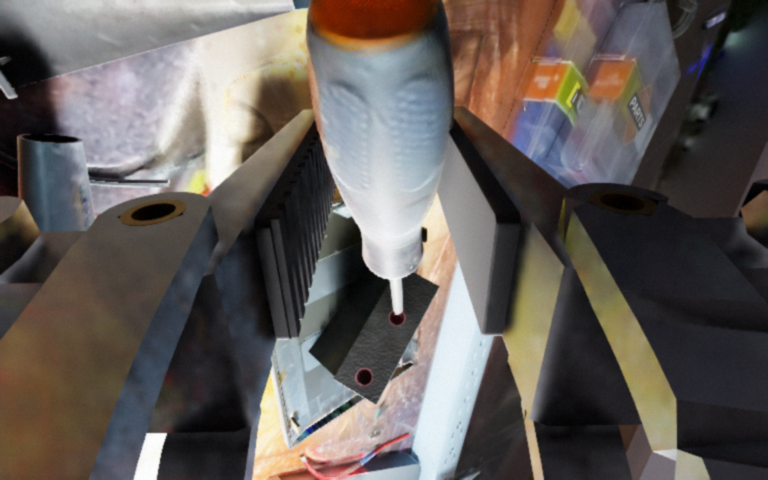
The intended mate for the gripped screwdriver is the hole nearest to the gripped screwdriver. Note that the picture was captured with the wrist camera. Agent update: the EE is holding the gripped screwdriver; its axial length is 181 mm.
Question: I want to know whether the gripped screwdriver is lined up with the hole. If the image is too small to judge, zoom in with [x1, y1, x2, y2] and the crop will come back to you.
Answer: [340, 260, 440, 360]
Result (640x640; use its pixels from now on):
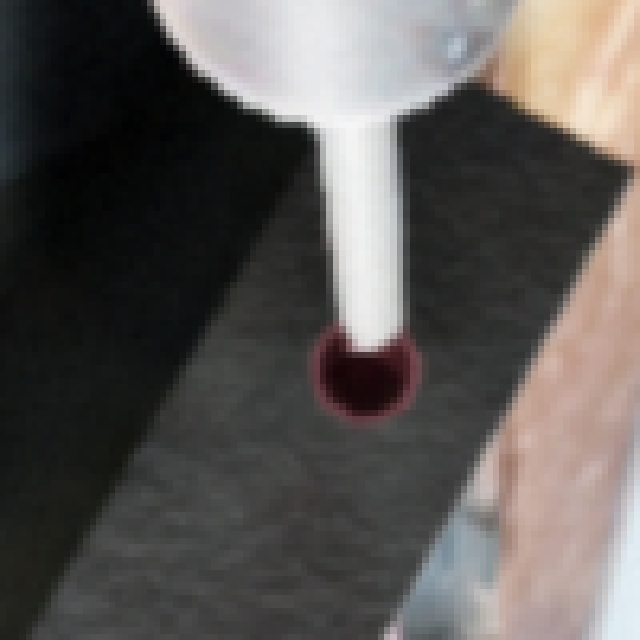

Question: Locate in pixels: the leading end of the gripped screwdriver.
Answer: [373, 340]

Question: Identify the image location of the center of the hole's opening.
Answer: [365, 369]

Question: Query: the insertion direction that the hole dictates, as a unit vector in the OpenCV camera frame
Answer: [-0.02, 0.33, 0.94]

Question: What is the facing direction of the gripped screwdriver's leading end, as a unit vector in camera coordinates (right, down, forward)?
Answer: [0.04, 0.45, 0.89]

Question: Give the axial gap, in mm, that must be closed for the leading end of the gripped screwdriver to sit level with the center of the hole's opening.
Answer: Unclear when looking along the axis: about 0 to 6 mm. A look from the side would help.

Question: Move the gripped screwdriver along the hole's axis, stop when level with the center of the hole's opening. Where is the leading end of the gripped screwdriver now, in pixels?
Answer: [372, 344]

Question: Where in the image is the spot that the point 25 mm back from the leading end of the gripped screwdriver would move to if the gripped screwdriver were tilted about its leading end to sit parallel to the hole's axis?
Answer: [389, 289]

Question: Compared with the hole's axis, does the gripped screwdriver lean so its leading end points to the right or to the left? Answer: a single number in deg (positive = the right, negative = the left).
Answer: 3.4

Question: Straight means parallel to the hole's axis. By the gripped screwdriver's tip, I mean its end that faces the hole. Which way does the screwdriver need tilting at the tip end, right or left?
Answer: Left

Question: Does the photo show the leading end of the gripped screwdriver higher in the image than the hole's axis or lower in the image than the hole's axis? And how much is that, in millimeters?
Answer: 2.2 mm higher

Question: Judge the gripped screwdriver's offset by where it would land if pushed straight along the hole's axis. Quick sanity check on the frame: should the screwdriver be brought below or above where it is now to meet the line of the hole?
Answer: Below

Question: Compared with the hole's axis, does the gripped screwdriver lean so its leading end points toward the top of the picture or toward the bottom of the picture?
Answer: down

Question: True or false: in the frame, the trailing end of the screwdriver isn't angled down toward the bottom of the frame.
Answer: True

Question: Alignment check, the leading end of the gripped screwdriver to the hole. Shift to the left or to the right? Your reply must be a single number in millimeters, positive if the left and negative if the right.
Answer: 0.6
